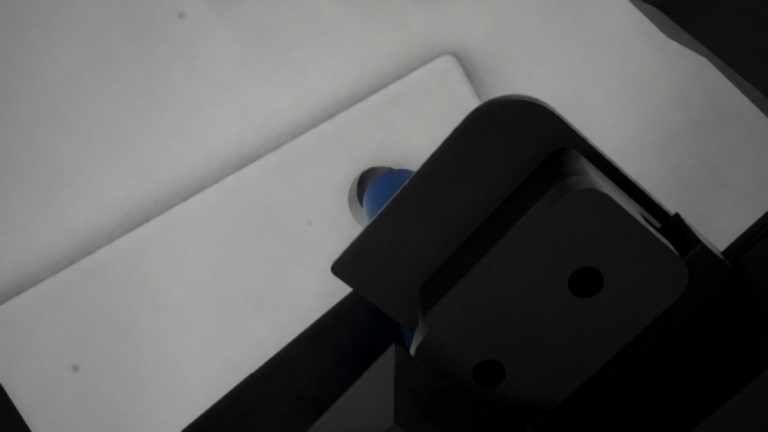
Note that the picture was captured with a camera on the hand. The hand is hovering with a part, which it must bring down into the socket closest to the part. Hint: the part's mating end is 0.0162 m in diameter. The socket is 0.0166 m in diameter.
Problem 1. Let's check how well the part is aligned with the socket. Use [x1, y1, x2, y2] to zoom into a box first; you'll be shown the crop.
[350, 50, 520, 220]
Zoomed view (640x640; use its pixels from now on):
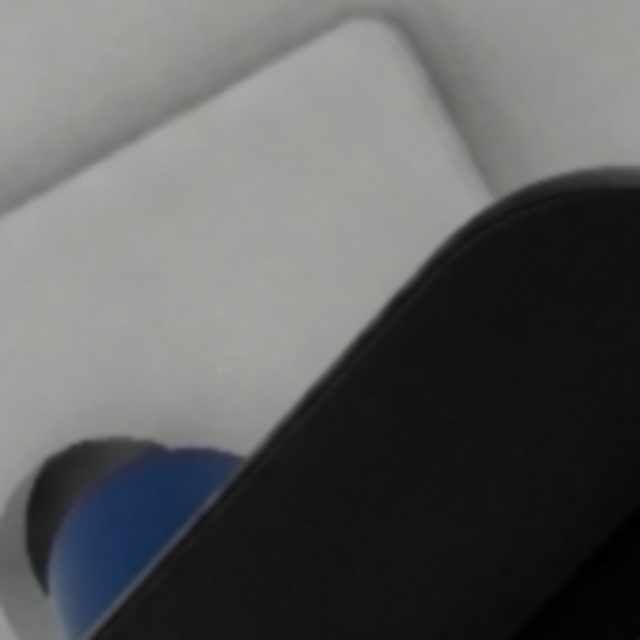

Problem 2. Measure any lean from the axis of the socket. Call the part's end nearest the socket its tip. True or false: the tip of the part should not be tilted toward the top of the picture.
True

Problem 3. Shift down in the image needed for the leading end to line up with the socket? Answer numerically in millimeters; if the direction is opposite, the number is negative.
2.7

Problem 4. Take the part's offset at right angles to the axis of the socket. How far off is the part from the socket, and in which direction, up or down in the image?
2.7 mm up

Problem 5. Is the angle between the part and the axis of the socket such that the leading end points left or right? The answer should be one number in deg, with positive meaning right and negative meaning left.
-17

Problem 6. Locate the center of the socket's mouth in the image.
(121, 565)

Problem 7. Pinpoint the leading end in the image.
(176, 560)

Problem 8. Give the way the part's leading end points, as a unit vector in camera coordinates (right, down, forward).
[-0.19, -0.51, 0.84]

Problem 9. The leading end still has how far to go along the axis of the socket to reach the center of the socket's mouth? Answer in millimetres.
Hard to tell when looking along the axis: probably 1 to 21 mm. A side view would settle it.

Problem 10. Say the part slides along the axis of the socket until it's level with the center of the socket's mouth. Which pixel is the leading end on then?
(194, 526)
